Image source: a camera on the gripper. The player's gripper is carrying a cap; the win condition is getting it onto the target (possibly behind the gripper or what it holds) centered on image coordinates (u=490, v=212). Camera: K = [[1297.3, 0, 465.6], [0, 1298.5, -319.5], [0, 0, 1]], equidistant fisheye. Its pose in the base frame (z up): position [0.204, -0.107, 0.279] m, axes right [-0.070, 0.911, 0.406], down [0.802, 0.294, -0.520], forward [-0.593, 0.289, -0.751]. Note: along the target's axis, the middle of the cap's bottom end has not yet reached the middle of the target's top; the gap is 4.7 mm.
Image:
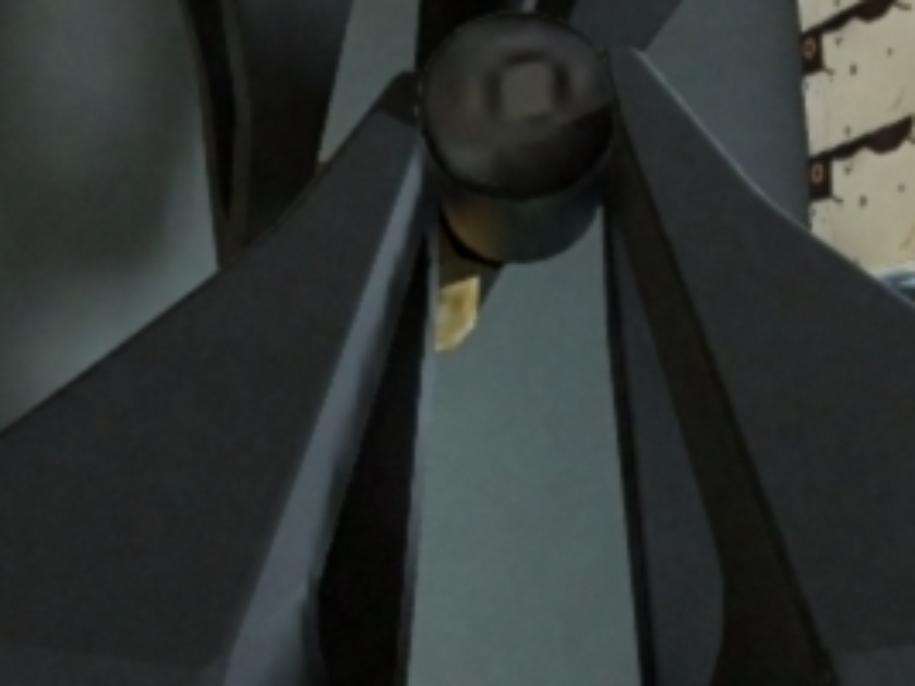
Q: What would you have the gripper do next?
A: Tilt the cap's tail end 12.3 degrees toward the bottom of the picture and 24.0 degrees further from the camera, pivoting on its leading end. Move the cap 1.0 mm toward the bottom of the picture and 1.7 mm nearer to the camera. Then slide it straight on.
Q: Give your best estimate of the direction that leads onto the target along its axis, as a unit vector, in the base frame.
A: [0.00, 0.00, -1.00]
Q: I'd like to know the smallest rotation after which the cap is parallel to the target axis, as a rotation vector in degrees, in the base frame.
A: [-27, -1, 0]
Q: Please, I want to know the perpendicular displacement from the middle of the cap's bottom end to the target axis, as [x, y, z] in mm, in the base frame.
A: [1.7, -1.0, 0.0]
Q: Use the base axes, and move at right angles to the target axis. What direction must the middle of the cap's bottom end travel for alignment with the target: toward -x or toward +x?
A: +x
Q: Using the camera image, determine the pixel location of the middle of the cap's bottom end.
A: (521, 188)
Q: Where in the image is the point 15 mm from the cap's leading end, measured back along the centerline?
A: (519, 149)
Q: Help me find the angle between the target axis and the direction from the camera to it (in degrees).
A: 27.3 degrees
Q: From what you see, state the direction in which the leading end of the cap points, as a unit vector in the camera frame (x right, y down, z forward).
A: [0.05, 0.59, 0.81]
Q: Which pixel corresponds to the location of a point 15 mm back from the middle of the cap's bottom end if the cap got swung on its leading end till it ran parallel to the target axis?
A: (596, 154)
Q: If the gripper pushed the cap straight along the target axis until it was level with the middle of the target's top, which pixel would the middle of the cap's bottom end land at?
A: (500, 197)
